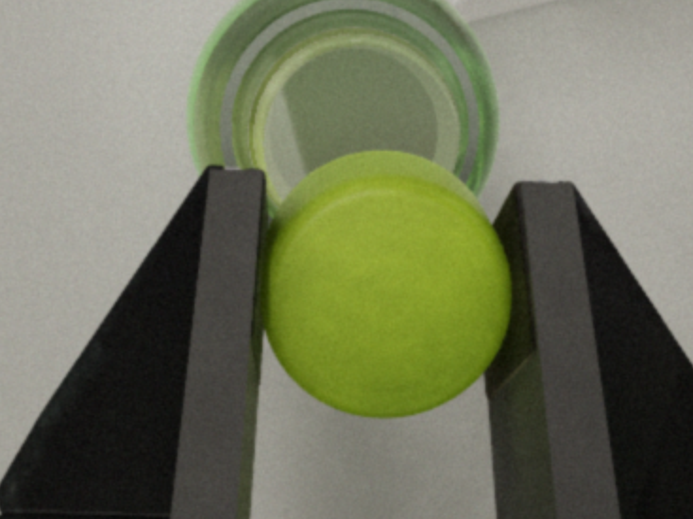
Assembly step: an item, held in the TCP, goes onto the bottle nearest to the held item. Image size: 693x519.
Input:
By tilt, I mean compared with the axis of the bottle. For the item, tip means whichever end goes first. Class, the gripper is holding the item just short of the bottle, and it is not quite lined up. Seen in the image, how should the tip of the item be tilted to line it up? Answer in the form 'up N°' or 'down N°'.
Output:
down 8°
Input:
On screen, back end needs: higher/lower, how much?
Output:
Higher, 8°
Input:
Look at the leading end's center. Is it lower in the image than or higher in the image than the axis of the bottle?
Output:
lower
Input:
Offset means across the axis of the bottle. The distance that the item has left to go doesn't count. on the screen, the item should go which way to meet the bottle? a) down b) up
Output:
b
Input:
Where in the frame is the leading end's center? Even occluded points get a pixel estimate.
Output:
[379, 264]
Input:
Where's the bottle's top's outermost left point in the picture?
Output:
[262, 143]
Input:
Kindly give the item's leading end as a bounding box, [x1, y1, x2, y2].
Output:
[263, 150, 495, 373]
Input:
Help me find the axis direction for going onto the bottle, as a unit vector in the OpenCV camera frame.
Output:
[-0.04, 0.01, 1.00]
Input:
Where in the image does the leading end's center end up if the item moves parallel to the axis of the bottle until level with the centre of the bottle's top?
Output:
[378, 259]
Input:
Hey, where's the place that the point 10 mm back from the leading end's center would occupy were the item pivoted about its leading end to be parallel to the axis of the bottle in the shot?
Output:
[387, 284]
